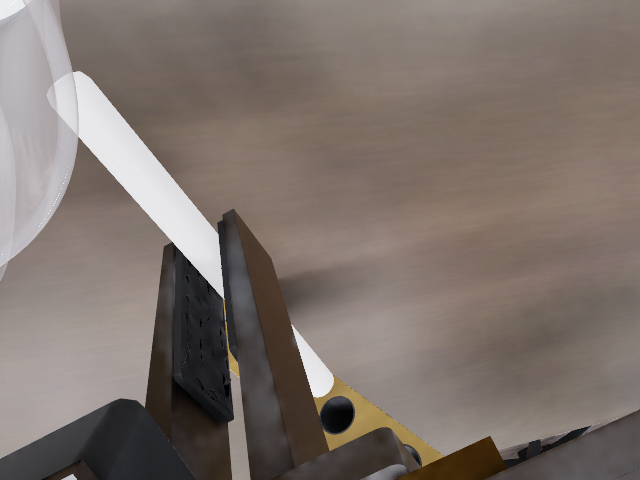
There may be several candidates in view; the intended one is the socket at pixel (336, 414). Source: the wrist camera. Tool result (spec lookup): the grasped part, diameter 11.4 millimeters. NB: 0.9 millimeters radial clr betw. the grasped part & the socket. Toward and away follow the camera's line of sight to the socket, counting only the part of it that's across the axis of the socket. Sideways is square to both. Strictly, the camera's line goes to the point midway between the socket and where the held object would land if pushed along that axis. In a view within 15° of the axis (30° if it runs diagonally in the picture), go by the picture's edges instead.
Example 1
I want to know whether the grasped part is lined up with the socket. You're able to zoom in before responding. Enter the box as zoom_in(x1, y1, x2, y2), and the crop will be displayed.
zoom_in(260, 330, 390, 460)
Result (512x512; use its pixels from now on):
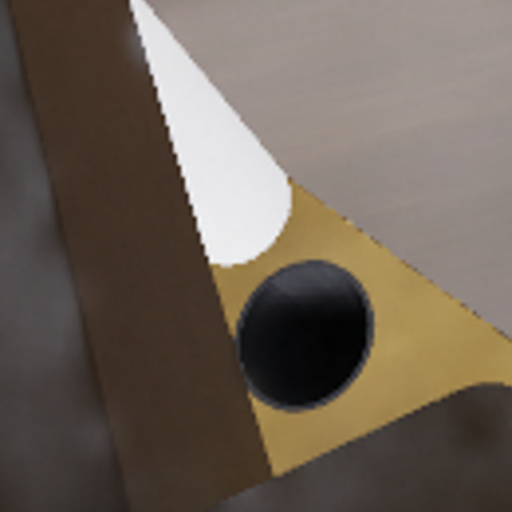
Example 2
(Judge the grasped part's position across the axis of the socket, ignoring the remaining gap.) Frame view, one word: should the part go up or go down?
down
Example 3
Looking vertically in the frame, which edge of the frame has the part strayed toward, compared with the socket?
The top edge
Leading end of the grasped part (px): (240, 214)
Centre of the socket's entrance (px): (303, 334)
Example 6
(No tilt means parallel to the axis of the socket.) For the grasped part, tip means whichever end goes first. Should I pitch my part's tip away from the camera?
Yes.
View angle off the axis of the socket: 31°
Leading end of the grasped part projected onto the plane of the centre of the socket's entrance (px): (265, 237)
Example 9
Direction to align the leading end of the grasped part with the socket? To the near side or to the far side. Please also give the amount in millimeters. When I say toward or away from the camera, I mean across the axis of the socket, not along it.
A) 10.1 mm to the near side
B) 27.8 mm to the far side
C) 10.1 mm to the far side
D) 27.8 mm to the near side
A
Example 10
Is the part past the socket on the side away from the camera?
Yes
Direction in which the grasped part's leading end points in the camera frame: [0.43, 0.67, 0.60]
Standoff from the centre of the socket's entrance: 5.9 mm
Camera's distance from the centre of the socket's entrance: 20.6 cm
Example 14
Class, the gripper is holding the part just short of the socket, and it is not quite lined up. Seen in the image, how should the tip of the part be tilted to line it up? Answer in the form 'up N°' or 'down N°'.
up 4°
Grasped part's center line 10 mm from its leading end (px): (194, 160)
